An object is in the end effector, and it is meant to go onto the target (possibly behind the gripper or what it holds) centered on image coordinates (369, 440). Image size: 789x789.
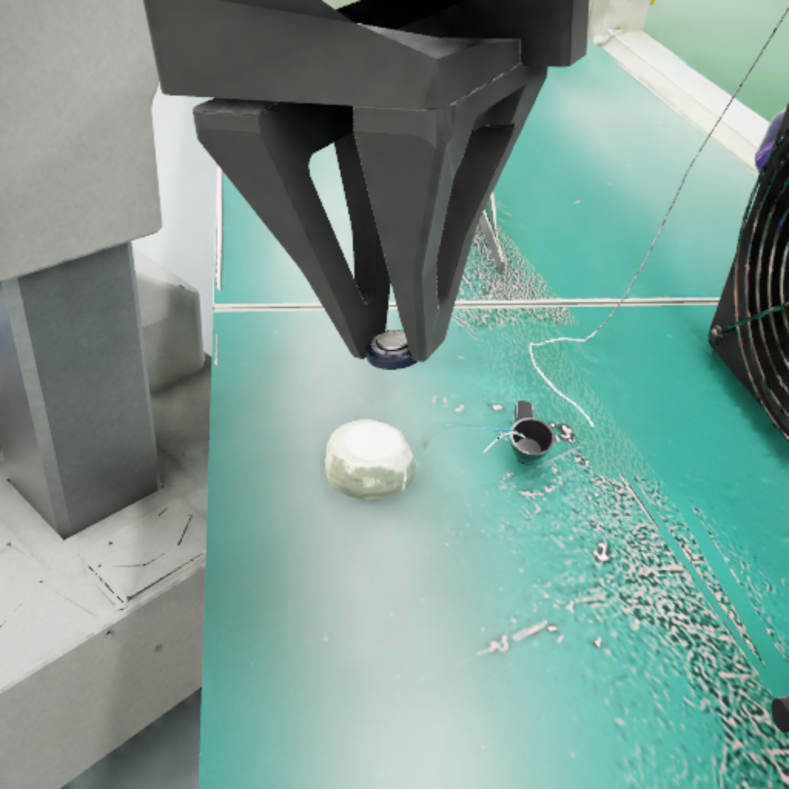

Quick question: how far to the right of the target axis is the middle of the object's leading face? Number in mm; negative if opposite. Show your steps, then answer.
Lower end at [394, 354], target at [369, 440]
Gap along the axis ≈ 29.4 mm
Pushed straight on, it lands at [387, 436]
Its miss has a component of 17.1 px to the right
Scale that way ≈ 3.38 px/mm
Offset = 17.1 / 3.38 = 5.1 mm
Answer: +5.1

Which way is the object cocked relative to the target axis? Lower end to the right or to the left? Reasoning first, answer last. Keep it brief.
Lower end at [394, 354]
10 mm back along its center line: [391, 322]
If it were straight, that would be at [397, 323]
The difference has a component of 5.9 px to the left
At about 3.71 px/mm, that's 5.9 / 3.71 = 1.6 mm
Its rear end leans asin(1.6 / 10) = 9° that way, so its lower end points to the right
Answer: Right

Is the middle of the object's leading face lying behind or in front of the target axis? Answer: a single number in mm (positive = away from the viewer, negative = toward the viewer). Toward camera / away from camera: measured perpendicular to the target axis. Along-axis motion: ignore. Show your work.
Lower end at [394, 354], target at [369, 440]
Gap along the axis ≈ 29.4 mm
Pushed straight on, it lands at [387, 436]
Its miss has a component of 5.4 px away from the viewer
Scale that way ≈ 2.16 px/mm
Offset = 5.4 / 2.16 = 2.5 mm
Answer: +2.5

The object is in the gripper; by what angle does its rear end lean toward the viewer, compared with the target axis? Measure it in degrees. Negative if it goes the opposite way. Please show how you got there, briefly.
If it were straight, the object would be seen about 56° from end-on
It's seen about 59° from end-on
Its rear end leans 59 - 56 = 3° away from the viewer, so its lower end points toward the viewer
Answer: -3
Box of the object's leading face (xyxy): [365, 339, 423, 370]
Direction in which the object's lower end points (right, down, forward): [0.08, 0.82, 0.56]
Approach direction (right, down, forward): [-0.07, 0.80, 0.60]
